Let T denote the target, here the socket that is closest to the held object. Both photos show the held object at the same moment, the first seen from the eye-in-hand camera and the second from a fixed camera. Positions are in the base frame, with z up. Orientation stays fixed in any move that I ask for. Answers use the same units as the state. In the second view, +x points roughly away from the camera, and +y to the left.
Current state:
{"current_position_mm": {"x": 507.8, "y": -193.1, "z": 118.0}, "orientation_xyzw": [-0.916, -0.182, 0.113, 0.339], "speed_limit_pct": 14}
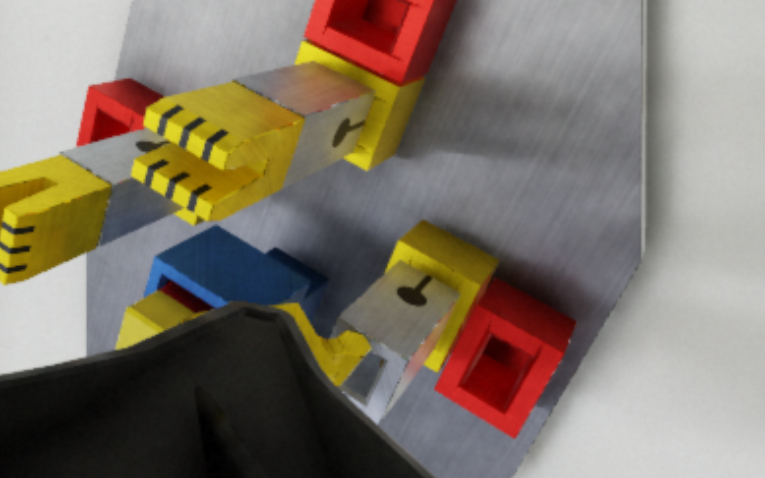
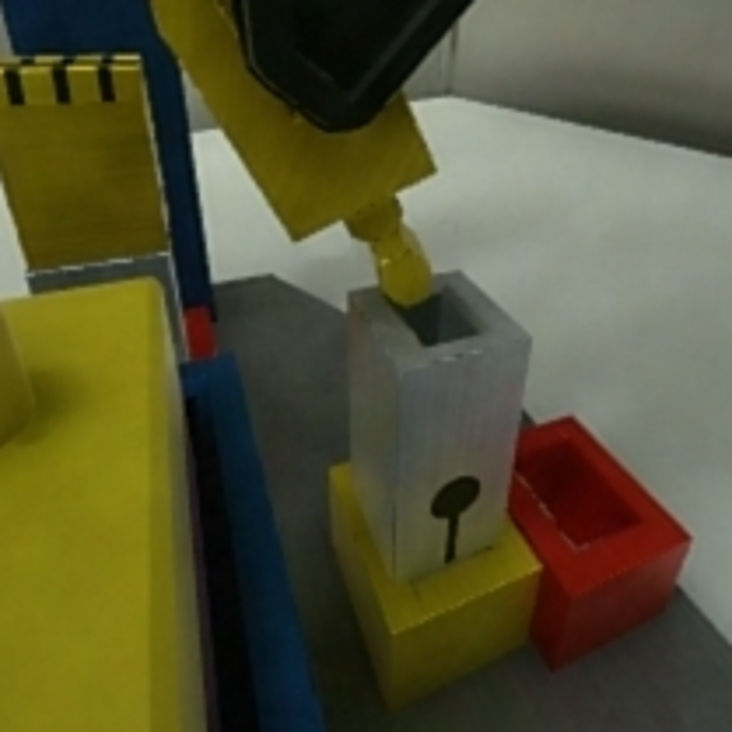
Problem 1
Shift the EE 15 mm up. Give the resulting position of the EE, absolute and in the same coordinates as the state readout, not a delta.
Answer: {"x": 507.8, "y": -193.1, "z": 133.0}
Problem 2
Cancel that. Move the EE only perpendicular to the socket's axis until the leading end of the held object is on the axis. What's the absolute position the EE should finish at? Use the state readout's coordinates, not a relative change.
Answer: {"x": 503.3, "y": -196.9, "z": 118.0}
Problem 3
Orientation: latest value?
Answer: [-0.916, -0.182, 0.113, 0.339]
